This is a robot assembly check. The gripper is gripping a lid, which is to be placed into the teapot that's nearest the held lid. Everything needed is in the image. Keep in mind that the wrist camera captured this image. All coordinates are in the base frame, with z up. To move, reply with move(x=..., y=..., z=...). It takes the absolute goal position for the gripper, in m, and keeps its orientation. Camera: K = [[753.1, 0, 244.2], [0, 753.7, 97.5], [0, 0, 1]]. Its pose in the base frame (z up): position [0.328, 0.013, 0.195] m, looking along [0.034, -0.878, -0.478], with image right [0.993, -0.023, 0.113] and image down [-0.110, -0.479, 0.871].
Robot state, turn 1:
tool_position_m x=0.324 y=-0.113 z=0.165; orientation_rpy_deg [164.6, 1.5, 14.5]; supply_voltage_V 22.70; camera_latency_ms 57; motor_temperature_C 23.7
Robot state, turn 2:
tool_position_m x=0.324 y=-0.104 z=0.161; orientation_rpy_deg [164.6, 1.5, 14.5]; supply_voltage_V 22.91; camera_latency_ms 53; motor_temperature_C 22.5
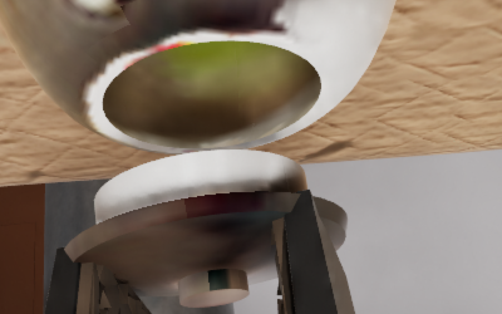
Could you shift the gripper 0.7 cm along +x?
move(x=0.331, y=-0.104, z=0.161)
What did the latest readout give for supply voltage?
22.91 V
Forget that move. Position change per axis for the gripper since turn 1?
x=0.000 y=0.009 z=-0.004
